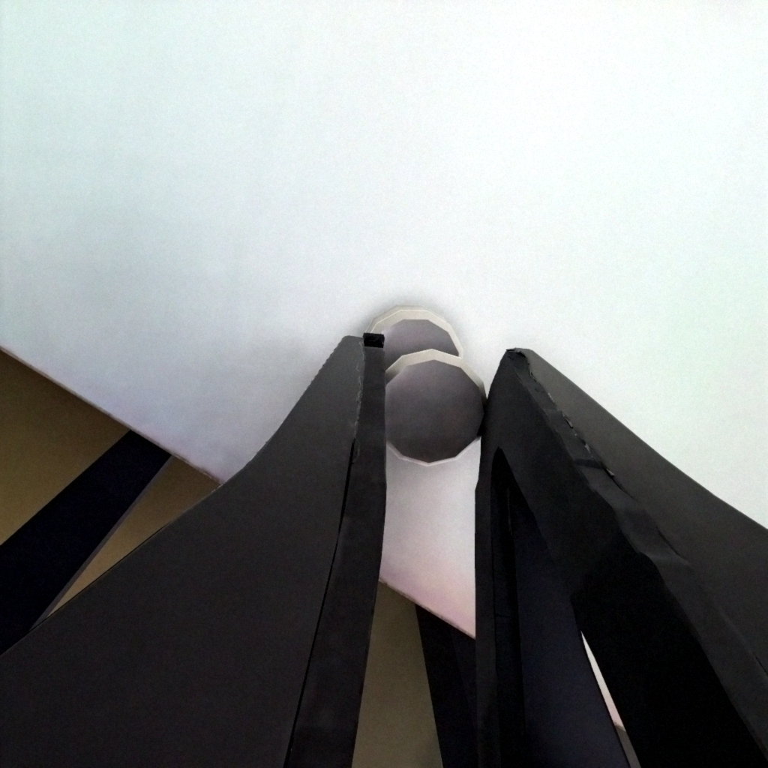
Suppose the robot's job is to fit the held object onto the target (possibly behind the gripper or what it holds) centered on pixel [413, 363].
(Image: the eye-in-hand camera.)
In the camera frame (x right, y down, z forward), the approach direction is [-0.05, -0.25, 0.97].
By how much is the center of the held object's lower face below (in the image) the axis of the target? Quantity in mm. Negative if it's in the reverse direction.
+4.0
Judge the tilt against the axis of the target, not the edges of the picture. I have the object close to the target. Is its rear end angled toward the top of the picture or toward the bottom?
Top
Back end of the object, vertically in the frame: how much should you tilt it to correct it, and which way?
3.7°, down
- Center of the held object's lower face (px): (428, 404)
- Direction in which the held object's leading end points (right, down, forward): [-0.03, -0.18, 0.98]
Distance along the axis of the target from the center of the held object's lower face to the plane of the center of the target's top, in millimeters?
Hard to tell from nearly end-on: roughly 4 to 15 mm. A side view would help.
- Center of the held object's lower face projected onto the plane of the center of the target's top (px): (421, 388)
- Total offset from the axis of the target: 4.2 mm
